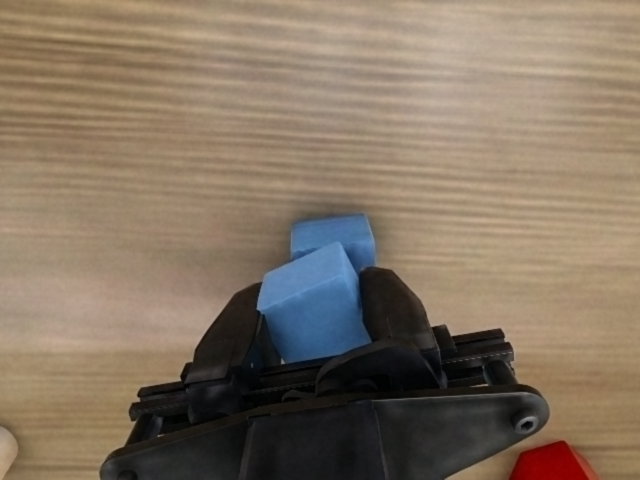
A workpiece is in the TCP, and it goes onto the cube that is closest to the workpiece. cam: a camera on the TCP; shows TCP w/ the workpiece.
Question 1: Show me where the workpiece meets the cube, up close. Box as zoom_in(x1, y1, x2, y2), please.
zoom_in(190, 180, 440, 430)
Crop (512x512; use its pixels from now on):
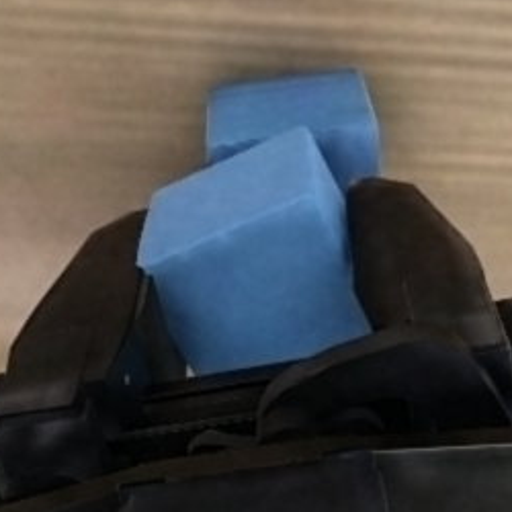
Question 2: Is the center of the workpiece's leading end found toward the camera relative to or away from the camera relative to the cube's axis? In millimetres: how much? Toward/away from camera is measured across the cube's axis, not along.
away, 0.6 mm
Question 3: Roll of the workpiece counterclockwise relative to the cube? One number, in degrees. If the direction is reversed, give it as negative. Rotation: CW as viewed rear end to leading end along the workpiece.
20.7
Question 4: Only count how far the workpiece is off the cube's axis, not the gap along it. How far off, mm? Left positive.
6.5 mm
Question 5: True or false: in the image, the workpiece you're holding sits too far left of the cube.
True
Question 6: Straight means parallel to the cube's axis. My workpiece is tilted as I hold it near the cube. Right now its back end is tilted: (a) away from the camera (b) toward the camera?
b
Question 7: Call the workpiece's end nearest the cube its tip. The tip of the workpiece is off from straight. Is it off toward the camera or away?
away
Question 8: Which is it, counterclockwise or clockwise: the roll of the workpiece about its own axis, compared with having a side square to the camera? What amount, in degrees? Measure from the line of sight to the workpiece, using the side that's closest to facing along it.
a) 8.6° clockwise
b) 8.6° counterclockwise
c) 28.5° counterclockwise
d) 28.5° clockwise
c
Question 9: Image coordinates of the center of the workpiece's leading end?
(264, 226)
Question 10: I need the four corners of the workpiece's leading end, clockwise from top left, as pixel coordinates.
(148, 193), (305, 121), (376, 259), (226, 323)
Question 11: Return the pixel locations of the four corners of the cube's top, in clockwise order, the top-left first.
(204, 144), (378, 124), (387, 270), (225, 289)
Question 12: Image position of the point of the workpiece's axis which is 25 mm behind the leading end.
(261, 302)
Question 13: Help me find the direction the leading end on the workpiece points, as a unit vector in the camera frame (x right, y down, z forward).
[0.01, -0.36, 0.93]
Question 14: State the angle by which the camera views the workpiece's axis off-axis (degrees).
26.9°
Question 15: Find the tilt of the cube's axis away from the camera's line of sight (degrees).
28.9°
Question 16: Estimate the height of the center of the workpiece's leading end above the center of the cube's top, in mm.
3.4 mm
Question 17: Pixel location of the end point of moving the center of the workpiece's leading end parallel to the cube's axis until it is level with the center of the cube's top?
(263, 217)
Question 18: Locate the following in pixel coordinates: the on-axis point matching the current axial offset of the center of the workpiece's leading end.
(301, 218)
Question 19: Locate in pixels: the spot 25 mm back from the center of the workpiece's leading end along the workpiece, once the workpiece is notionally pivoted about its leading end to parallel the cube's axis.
(272, 309)
